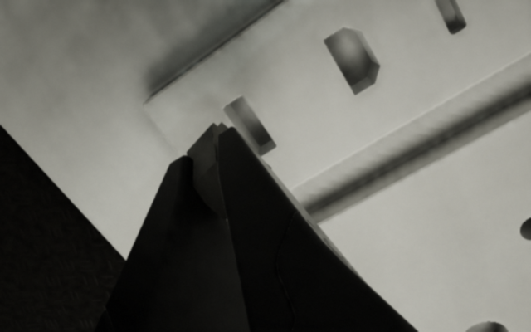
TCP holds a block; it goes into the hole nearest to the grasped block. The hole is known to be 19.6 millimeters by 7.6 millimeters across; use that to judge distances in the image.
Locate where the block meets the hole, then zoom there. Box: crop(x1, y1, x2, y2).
crop(130, 60, 310, 240)
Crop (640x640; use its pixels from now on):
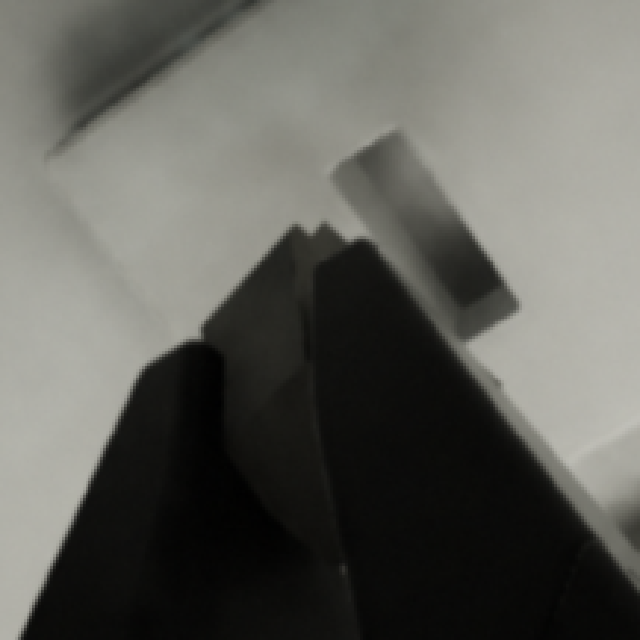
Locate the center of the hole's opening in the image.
[425, 241]
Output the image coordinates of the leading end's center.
[387, 333]
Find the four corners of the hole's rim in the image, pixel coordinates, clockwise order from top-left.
[325, 172], [396, 124], [522, 307], [452, 350]
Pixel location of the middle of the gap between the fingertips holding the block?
[296, 354]
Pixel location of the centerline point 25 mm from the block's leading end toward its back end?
[322, 461]
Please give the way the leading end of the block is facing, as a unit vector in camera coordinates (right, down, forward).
[0.09, -0.33, 0.94]
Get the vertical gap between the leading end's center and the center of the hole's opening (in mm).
17.4 mm
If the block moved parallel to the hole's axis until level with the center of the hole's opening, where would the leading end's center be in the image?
[411, 266]
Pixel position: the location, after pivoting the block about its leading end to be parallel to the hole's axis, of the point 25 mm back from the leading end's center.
[334, 477]
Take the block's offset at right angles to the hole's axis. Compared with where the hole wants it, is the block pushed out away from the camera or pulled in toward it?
Pushed out
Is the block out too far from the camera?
Yes
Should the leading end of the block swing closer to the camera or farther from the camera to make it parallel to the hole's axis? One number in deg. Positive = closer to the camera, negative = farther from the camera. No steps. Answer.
1.7
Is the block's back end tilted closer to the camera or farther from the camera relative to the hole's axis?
Closer
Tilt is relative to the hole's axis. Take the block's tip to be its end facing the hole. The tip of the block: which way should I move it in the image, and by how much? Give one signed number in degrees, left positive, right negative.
2.3°
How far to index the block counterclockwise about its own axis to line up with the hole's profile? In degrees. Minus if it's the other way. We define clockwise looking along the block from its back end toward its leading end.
-13.2
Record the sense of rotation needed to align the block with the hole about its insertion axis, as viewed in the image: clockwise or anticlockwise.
clockwise
